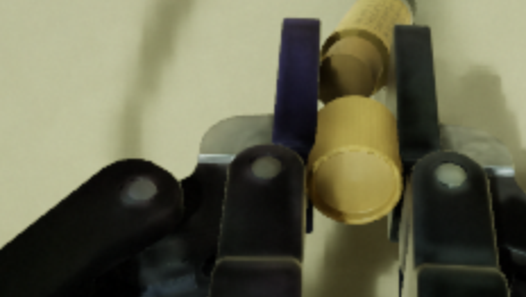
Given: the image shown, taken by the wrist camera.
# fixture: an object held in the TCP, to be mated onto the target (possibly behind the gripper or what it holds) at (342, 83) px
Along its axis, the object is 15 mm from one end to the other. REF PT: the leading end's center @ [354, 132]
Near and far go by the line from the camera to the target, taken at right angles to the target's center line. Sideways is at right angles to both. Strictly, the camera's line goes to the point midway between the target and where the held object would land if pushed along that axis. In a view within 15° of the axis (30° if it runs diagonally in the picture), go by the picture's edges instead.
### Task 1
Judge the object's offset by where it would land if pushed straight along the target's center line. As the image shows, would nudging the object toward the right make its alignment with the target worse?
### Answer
Yes

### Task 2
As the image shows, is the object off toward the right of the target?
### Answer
Yes

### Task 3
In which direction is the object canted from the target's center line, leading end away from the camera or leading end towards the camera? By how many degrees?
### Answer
8 degrees towards

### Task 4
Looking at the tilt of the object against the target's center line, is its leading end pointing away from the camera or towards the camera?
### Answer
Towards

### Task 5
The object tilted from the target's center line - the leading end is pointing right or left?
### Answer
Left

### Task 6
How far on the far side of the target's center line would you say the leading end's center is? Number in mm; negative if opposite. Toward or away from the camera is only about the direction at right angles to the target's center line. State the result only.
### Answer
1

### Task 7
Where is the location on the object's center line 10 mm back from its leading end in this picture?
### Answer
[354, 167]

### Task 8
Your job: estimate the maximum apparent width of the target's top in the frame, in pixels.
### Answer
62

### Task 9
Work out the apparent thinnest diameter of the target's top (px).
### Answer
57

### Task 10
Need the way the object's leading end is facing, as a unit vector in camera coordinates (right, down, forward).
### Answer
[0.02, -0.50, 0.87]

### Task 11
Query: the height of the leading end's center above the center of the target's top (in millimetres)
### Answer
16

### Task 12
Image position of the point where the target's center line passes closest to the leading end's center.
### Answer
[326, 110]
